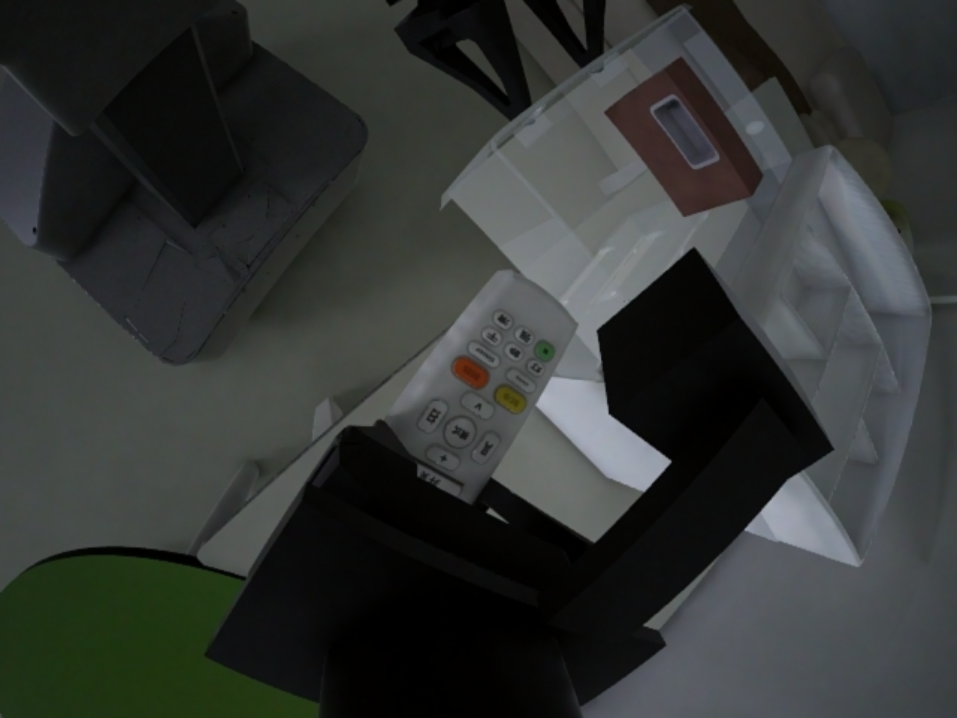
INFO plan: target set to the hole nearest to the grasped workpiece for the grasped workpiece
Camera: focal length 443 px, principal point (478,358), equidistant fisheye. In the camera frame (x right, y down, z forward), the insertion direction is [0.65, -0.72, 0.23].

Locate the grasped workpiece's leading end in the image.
(541,292)
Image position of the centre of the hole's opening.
(684,133)
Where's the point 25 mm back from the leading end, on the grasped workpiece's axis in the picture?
(508,342)
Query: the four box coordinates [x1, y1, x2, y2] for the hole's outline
[651, 97, 717, 166]
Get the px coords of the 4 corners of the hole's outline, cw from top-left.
(651,111), (675,97), (717,156), (692,166)
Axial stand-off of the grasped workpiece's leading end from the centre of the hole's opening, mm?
143.6 mm
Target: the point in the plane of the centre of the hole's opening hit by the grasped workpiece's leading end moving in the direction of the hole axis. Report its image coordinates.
(685,133)
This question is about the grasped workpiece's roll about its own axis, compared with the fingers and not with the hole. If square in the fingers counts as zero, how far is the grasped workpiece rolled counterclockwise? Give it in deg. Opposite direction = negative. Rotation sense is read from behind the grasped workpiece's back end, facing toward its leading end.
-1.8
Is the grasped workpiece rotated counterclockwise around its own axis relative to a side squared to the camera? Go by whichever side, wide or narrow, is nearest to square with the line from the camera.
no
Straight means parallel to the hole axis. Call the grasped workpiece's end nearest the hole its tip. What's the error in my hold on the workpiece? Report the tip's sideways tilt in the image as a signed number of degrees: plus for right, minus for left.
-8.4°
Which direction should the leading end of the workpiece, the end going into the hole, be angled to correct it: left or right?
right
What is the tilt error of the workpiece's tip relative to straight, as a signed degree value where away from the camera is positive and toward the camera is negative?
-10.6°
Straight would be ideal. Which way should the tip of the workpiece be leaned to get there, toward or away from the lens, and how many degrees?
Away from the lens, 10.6°
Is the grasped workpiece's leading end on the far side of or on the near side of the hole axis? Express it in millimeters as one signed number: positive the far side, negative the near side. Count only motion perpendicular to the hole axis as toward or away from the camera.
-0.5
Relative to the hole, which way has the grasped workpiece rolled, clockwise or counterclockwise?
clockwise
